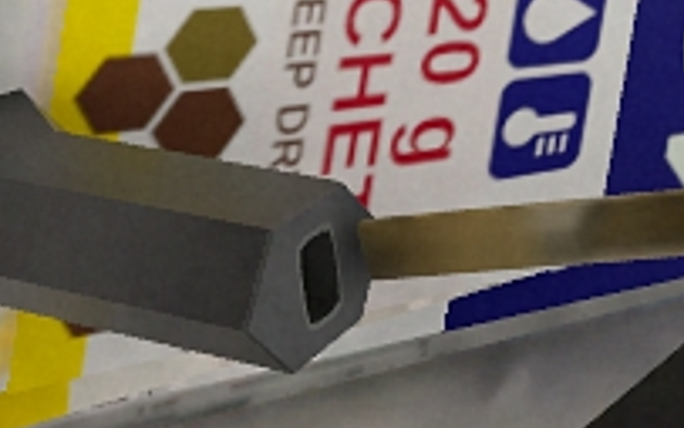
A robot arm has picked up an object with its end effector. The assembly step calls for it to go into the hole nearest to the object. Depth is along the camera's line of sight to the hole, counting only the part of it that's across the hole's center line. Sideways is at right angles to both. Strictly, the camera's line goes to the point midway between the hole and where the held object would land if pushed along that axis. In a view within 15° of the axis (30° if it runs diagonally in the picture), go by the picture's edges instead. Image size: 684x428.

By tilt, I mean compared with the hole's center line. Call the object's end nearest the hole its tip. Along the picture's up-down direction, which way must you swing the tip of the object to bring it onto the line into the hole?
Upward
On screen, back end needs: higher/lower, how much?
Lower, 12°
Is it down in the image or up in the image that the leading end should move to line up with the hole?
down
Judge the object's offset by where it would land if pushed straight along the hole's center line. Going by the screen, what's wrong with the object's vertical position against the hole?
It's high
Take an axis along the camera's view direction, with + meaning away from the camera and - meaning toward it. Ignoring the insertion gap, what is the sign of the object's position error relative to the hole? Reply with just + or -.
+
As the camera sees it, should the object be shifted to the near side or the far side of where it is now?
the near side
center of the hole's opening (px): (320, 276)
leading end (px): (369, 249)
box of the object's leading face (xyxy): [355, 216, 383, 283]
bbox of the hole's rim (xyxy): [300, 230, 339, 323]
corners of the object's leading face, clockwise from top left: (355, 225), (367, 216), (383, 273), (372, 283)
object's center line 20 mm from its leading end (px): (546, 234)
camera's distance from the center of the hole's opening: 16.2 cm
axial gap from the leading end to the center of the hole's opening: 2 mm
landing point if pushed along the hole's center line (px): (351, 246)
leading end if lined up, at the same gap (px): (338, 280)
